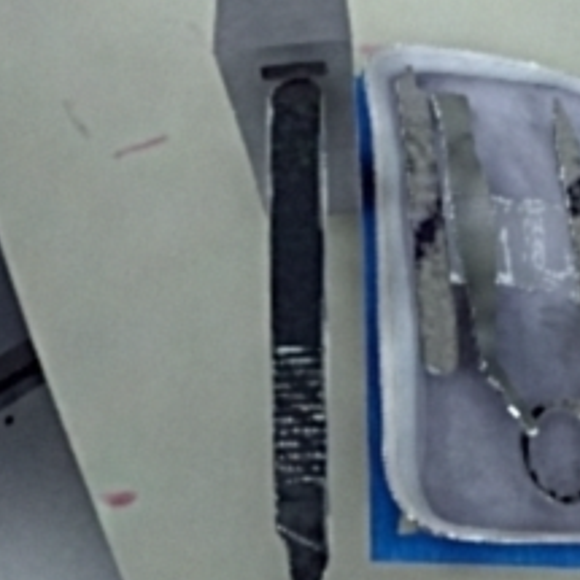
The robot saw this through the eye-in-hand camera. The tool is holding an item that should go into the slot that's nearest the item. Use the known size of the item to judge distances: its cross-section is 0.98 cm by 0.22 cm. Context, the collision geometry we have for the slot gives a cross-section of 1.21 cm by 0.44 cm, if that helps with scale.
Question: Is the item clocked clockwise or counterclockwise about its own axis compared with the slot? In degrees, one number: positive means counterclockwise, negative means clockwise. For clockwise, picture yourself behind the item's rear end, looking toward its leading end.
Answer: 2
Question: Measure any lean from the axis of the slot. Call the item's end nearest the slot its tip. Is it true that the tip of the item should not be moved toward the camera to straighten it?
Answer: Yes
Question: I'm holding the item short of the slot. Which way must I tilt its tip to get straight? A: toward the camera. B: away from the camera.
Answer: B
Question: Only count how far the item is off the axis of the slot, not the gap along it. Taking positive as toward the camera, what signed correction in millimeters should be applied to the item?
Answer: +2 mm
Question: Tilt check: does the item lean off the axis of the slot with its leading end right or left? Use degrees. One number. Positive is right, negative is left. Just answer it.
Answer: 1
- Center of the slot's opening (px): [294, 70]
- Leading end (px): [295, 80]
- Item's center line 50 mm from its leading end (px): [298, 288]
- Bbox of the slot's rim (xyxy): [259, 60, 328, 81]
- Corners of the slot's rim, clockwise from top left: [259, 66], [326, 60], [328, 75], [262, 81]
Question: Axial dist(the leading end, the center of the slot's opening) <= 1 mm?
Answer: Yes
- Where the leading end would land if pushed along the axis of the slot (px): [295, 78]
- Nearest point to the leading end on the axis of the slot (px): [294, 72]
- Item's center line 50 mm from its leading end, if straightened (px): [303, 279]
